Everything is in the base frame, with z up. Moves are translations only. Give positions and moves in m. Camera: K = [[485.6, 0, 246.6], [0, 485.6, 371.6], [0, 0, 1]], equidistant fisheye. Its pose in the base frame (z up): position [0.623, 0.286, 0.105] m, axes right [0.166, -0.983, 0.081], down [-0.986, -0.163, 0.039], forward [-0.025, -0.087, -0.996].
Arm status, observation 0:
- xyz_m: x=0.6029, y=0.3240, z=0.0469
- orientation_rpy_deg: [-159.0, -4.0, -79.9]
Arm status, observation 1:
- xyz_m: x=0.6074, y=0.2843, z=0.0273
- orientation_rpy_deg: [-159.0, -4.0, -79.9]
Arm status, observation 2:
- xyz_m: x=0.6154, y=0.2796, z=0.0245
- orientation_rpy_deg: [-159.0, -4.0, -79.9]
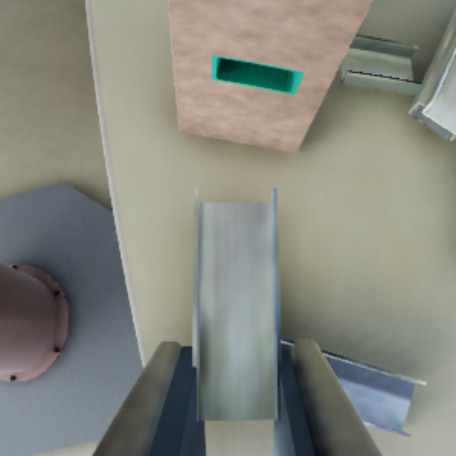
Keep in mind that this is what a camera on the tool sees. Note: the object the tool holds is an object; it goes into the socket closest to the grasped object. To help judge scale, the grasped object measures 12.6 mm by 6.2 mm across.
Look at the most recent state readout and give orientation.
[-159.0, -4.0, -79.9]

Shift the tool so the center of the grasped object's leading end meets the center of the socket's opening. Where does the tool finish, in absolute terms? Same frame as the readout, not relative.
x=0.6391, y=0.2803, z=0.0242

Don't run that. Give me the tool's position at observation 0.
x=0.6029, y=0.3240, z=0.0469
